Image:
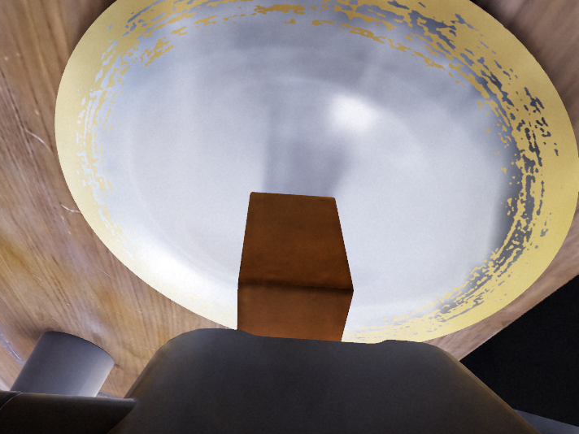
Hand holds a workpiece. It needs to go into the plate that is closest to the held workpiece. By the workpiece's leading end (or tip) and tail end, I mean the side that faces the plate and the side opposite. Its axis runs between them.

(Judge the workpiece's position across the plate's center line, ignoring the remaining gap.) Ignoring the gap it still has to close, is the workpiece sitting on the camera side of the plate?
Yes

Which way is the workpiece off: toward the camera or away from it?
Toward the camera, 7 mm.

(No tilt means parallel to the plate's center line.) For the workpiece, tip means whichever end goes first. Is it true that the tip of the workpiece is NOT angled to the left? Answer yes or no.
no

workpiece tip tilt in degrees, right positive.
-9

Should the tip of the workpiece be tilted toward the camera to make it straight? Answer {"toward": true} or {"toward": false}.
{"toward": true}

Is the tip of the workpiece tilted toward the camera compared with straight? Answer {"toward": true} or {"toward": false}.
{"toward": false}

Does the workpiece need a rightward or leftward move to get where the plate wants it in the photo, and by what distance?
Leftward, 4 mm

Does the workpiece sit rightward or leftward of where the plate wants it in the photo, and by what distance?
Rightward, 4 mm
